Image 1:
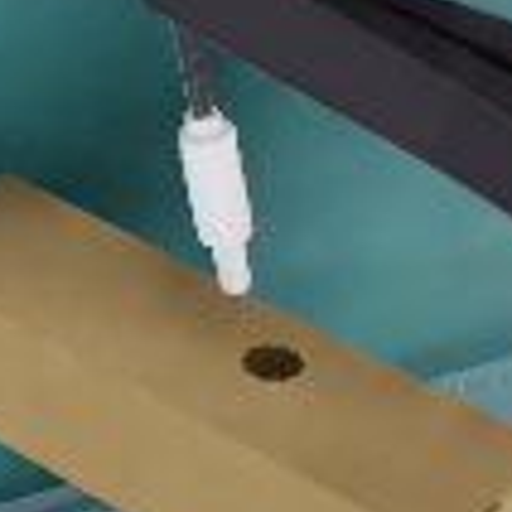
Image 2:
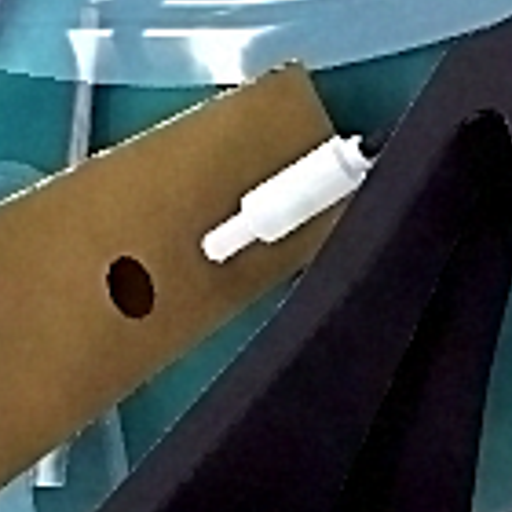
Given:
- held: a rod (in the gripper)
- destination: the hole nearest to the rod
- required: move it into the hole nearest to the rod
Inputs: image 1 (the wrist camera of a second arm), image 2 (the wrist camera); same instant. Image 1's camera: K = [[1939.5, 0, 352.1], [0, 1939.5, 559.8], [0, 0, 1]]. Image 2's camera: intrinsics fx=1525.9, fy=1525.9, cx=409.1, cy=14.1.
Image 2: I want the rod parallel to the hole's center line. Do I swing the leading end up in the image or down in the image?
up
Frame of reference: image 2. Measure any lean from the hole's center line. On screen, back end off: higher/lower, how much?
Higher, 9°
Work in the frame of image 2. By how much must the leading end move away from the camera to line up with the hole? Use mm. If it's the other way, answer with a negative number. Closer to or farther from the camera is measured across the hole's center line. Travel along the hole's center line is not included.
-5.9
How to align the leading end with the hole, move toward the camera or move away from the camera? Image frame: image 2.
toward
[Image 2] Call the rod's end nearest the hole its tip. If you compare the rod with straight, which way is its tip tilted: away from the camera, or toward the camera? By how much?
Toward the camera, 10 degrees
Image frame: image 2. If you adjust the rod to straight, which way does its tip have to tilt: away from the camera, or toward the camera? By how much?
Away from the camera, 10 degrees
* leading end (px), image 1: [236, 287]
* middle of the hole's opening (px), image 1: [272, 363]
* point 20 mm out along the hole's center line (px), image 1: [288, 202]
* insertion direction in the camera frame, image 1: [-0.11, 0.76, 0.64]
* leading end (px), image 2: [210, 250]
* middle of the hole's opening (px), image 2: [131, 287]
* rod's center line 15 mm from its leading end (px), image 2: [320, 179]
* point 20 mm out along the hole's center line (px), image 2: [274, 228]
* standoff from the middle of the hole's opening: 6.9 mm
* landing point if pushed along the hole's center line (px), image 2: [164, 269]
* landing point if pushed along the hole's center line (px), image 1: [232, 340]
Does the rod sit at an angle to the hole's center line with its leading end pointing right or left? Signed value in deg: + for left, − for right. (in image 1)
-14
